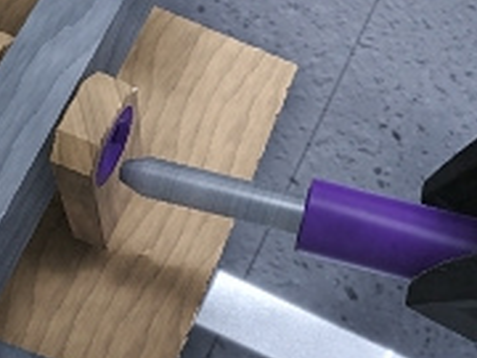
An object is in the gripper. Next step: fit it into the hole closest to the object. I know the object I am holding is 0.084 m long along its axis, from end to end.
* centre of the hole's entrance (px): [113, 146]
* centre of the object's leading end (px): [121, 170]
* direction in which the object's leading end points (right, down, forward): [-0.97, -0.24, 0.00]
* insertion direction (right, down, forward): [-0.92, -0.37, -0.07]
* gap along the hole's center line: 0.0034 m
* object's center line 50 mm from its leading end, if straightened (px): [359, 265]
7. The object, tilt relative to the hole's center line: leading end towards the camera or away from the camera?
away
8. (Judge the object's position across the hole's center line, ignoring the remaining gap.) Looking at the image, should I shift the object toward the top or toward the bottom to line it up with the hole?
Shift it toward the top of the image.
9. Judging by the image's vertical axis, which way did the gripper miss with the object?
Down
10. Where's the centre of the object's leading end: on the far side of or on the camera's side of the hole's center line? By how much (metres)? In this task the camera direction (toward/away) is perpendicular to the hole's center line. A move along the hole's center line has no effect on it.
Can't tell exactly from this view: somewhere between 0.0060 m to the camera's side and 0.0040 m to the far side. I'd look again from closer, or from another side.
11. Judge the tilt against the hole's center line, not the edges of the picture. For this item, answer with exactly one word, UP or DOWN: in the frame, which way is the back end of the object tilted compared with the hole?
UP
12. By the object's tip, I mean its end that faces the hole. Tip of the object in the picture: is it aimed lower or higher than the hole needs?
lower
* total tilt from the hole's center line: 9 degrees
